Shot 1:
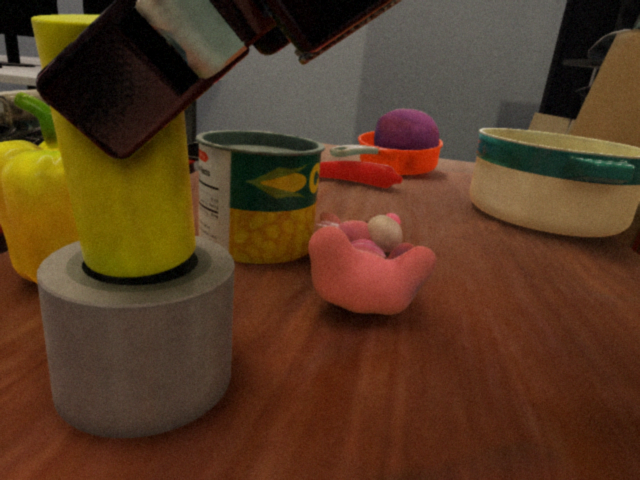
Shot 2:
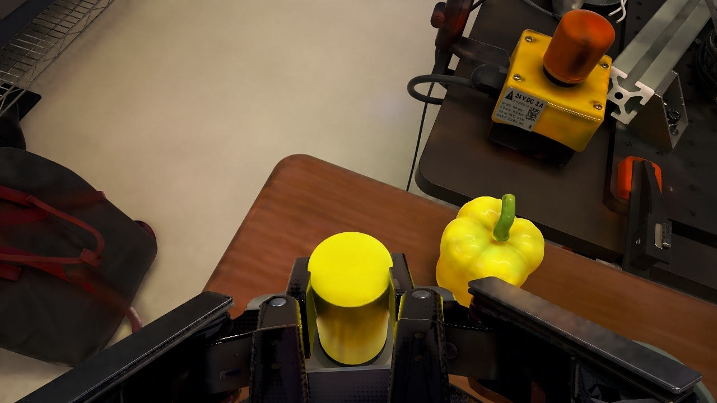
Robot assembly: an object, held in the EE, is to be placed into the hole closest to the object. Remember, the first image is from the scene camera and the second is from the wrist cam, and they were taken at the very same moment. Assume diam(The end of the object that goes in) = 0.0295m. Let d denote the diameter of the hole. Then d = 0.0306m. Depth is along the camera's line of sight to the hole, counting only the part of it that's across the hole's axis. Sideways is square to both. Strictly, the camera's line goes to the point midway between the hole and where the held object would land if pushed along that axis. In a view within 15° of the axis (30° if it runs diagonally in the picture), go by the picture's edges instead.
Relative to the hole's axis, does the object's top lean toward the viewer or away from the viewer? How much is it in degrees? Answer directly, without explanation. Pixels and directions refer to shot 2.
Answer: 1 degree away
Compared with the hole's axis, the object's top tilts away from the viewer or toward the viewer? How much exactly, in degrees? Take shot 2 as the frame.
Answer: 1 degree away
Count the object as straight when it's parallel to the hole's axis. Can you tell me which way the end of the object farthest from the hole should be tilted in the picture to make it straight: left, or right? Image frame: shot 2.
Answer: Right
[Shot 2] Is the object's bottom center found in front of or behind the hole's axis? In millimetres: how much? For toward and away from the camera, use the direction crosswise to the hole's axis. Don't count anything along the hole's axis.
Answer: 0 mm
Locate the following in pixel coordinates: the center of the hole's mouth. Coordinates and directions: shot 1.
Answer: (142, 261)
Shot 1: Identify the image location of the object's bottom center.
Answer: (141, 249)
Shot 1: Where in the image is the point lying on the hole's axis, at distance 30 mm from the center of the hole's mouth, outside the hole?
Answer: (137, 155)
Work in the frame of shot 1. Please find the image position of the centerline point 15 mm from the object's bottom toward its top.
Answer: (134, 200)
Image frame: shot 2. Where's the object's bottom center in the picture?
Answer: (352, 331)
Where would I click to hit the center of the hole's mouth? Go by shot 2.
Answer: (352, 333)
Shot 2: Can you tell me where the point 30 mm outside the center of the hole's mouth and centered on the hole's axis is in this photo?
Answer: (360, 310)
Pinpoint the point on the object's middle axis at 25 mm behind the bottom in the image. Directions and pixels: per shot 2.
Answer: (351, 307)
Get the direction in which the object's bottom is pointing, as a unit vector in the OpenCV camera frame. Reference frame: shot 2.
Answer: [0.01, 0.59, 0.81]
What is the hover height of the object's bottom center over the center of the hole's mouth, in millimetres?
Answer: 4
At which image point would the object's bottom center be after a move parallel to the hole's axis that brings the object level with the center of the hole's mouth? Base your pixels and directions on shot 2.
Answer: (352, 333)
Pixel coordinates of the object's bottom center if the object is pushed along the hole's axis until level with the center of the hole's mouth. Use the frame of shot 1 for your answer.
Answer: (142, 261)
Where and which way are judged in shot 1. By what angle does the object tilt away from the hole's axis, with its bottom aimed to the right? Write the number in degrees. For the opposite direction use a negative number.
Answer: 5
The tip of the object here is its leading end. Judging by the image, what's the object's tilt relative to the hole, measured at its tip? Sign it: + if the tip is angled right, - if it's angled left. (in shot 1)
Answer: 5°
